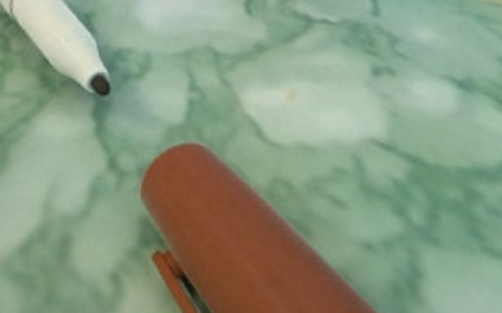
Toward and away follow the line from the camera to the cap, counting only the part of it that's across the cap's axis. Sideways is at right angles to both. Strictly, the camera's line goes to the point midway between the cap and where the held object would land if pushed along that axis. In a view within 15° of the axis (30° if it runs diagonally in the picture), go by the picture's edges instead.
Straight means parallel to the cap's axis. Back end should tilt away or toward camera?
away
